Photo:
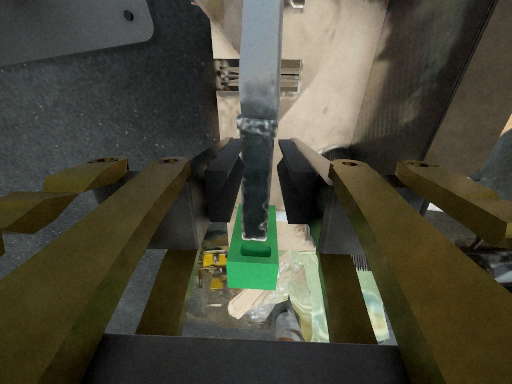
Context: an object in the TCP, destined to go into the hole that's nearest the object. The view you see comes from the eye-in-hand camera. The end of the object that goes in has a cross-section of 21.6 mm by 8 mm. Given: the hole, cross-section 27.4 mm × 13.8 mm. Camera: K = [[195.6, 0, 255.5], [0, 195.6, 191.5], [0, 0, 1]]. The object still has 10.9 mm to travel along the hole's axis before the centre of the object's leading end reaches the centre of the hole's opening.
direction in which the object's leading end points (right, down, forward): [-0.02, 0.85, 0.53]
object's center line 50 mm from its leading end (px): (255, 190)
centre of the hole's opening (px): (255, 250)

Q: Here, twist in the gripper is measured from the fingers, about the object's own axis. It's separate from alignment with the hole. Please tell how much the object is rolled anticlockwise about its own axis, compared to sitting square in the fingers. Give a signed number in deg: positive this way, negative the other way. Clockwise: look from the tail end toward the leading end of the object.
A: -3
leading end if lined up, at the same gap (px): (256, 241)
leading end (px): (254, 238)
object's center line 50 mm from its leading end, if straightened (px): (256, 189)
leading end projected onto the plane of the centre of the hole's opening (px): (253, 247)
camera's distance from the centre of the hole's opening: 18.1 cm

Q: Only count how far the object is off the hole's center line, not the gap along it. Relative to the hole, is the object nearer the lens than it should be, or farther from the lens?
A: Farther

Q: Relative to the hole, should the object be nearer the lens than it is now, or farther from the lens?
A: Nearer

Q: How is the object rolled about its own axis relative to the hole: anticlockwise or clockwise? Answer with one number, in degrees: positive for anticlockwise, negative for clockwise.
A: -2

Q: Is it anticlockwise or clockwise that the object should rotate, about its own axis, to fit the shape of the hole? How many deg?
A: anticlockwise, 2 degrees
